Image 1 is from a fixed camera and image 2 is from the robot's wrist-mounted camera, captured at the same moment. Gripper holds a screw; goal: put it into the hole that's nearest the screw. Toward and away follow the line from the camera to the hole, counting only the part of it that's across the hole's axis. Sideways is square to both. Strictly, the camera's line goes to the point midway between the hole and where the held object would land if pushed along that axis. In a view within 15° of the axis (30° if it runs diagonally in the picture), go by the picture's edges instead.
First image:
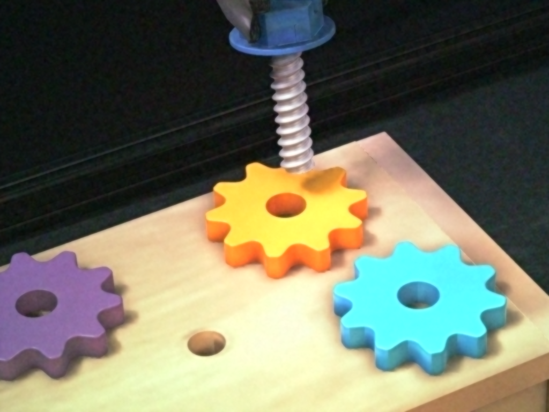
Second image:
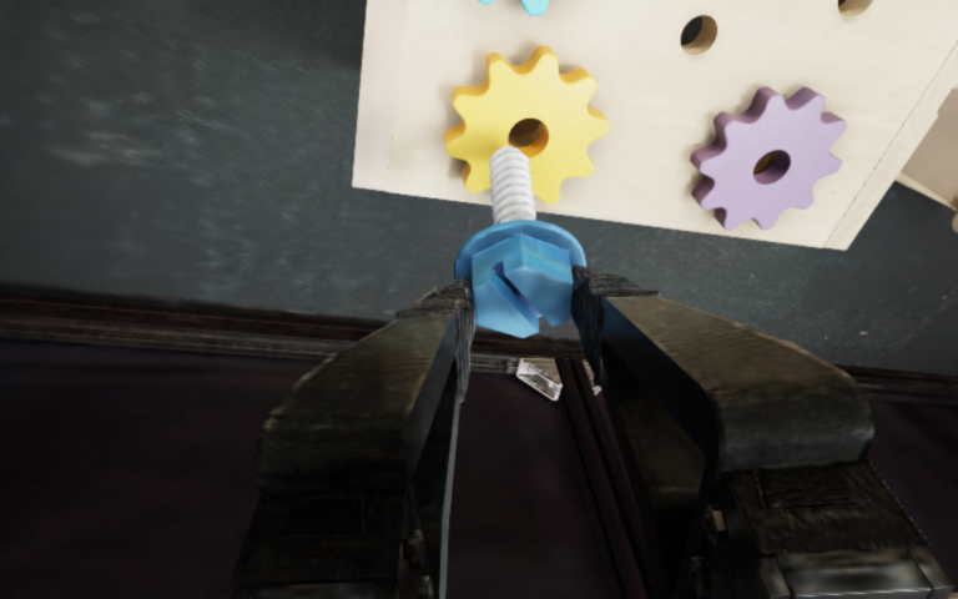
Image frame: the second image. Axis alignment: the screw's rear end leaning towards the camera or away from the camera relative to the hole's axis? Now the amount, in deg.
9° away

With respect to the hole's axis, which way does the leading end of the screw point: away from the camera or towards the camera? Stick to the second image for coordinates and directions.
Towards

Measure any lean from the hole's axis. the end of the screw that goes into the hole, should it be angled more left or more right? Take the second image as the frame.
left

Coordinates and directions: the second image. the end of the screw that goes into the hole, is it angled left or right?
right
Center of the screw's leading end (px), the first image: (299, 167)
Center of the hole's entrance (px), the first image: (286, 204)
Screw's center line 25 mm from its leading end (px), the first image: (290, 97)
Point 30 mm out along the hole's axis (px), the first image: (281, 131)
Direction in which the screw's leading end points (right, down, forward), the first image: [0.11, 0.89, 0.43]
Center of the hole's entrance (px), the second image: (528, 138)
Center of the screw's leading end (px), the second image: (506, 160)
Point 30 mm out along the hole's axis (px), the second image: (547, 180)
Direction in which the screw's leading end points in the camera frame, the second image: [-0.03, -0.76, 0.65]
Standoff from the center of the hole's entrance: 0.0096 m
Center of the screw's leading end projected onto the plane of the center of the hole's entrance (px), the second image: (502, 148)
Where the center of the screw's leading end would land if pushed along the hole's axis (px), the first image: (300, 190)

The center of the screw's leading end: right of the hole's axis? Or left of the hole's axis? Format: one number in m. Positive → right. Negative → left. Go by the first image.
0.0050
